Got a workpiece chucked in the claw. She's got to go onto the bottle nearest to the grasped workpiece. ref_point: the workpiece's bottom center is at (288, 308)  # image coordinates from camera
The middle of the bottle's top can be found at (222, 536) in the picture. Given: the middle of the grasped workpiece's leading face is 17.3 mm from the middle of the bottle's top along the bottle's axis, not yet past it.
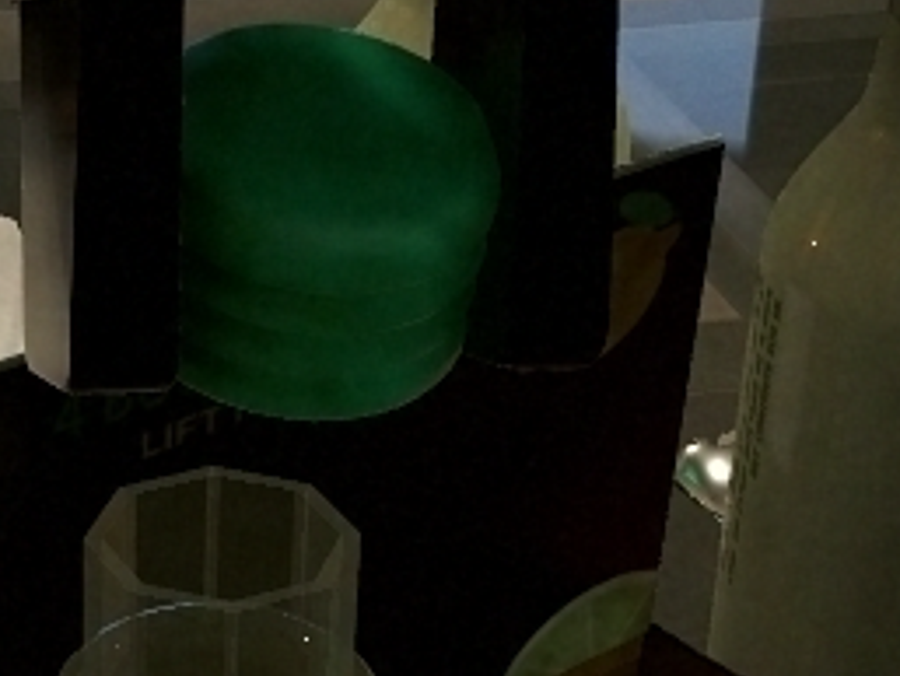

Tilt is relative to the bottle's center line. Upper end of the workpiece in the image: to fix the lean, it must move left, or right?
left

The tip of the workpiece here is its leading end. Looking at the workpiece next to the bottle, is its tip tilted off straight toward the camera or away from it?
Its tip is tilted off away from the camera.

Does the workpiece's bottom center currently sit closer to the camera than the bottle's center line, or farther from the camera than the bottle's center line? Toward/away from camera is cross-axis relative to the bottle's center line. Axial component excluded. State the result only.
Farther

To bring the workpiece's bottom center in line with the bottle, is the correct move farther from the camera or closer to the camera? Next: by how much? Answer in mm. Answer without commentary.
Closer, 3.8 mm

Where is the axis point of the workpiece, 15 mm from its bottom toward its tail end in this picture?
(321, 142)

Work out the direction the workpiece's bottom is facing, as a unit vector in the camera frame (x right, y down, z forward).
[-0.17, 0.71, 0.69]

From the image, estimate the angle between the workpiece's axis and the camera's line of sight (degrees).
51°

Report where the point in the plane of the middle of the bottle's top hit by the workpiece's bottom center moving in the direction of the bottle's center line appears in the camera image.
(280, 512)

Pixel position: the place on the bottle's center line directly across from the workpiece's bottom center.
(228, 331)

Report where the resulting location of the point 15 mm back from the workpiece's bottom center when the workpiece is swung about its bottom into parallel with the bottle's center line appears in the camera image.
(296, 117)

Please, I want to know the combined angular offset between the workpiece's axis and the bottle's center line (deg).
13°
